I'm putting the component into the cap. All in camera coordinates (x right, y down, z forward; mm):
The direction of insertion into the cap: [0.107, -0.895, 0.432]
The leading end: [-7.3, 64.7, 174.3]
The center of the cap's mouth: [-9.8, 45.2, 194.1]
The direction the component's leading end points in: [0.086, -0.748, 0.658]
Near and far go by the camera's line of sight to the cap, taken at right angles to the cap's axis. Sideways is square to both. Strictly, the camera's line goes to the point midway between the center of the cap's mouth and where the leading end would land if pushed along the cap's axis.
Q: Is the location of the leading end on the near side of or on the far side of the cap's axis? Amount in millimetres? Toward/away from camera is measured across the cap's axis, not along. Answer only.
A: near side, 9.7 mm

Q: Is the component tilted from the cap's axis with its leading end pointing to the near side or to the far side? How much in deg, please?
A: far side, 16°

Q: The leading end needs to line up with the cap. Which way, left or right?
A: left
